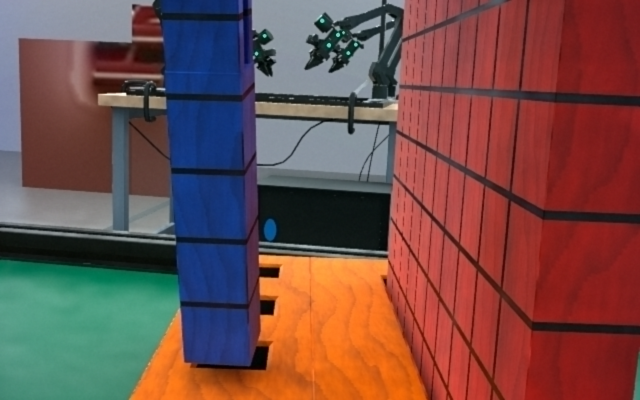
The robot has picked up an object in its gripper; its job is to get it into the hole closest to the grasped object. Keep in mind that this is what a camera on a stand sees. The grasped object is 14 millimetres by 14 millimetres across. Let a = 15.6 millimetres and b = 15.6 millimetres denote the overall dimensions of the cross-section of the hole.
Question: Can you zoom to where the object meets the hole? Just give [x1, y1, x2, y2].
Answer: [50, 60, 390, 400]
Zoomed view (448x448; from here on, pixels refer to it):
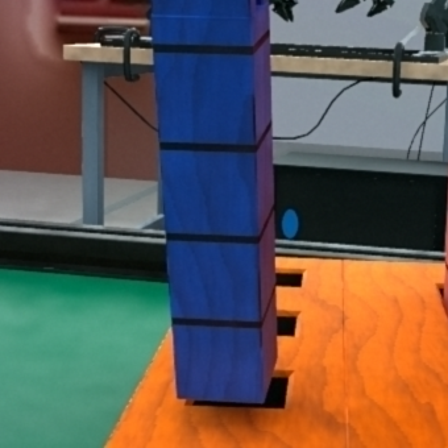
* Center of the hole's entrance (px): (242, 387)
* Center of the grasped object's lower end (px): (229, 378)
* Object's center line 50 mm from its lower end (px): (215, 80)
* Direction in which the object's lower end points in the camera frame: [-0.01, 0.94, 0.34]
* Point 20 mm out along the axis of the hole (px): (245, 276)
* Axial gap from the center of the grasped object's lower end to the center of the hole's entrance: 5 mm
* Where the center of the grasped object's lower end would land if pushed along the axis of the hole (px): (228, 407)

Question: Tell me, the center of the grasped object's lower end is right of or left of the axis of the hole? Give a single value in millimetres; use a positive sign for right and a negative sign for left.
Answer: -2

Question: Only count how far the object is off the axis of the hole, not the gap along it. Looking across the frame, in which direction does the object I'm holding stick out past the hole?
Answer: To the left.

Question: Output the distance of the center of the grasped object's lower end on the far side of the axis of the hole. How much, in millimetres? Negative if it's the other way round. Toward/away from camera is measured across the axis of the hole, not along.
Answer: -9

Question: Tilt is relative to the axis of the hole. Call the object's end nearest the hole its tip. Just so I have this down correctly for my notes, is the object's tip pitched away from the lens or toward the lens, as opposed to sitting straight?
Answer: Away

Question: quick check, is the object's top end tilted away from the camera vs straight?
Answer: no

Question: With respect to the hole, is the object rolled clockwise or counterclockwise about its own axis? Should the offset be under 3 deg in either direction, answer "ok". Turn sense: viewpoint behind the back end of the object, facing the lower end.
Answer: Clockwise

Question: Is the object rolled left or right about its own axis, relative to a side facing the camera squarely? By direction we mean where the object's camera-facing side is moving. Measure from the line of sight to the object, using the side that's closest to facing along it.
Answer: Left

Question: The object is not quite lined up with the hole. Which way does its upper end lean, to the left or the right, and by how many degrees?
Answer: To the left, 3°

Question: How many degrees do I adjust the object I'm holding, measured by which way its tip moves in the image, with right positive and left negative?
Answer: -3°
